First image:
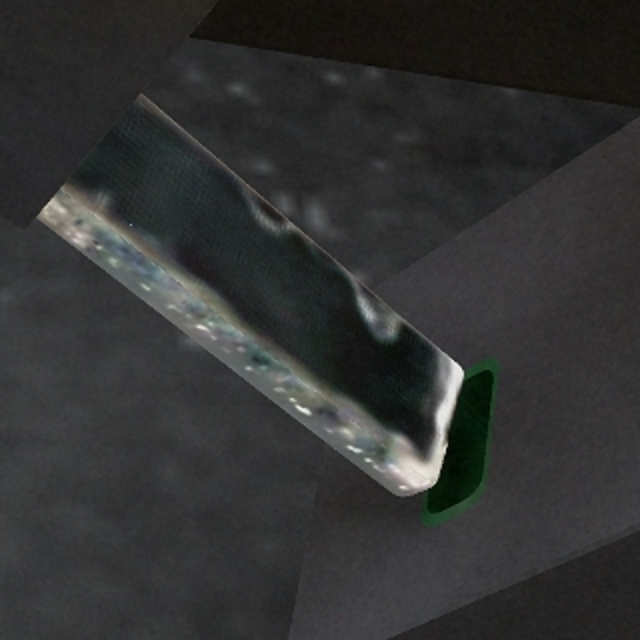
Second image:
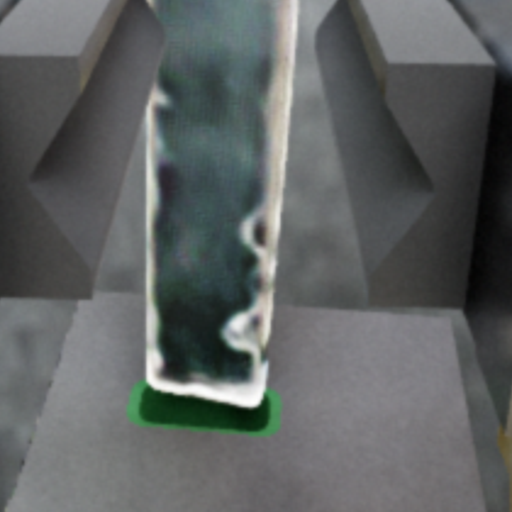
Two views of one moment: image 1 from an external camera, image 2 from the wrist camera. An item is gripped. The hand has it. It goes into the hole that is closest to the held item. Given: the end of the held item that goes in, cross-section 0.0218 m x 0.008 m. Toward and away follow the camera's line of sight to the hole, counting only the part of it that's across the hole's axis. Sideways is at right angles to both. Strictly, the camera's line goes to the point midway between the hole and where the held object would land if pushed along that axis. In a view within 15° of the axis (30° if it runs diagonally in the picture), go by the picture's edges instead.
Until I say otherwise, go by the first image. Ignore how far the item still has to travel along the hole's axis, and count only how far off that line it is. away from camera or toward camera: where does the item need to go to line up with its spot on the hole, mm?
toward camera, 1 mm
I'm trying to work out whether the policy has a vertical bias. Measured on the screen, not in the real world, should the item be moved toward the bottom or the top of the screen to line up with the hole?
Top
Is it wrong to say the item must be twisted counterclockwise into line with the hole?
No
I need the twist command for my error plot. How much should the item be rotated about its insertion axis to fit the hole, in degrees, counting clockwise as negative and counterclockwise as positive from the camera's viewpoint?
8°
